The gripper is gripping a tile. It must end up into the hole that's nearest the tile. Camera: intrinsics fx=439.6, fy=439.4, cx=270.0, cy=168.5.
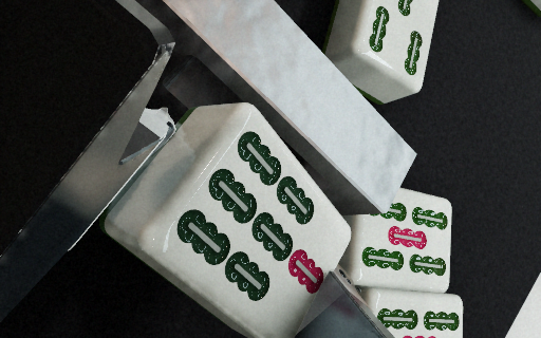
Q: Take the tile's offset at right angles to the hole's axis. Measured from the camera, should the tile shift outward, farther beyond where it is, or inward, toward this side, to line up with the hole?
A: Outward
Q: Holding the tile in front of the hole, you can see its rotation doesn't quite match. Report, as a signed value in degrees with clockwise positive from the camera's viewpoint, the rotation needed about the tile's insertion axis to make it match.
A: -16 degrees
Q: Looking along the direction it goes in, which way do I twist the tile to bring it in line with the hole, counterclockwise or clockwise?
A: Twist it 16° counterclockwise.
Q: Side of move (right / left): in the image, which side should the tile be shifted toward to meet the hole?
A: Left
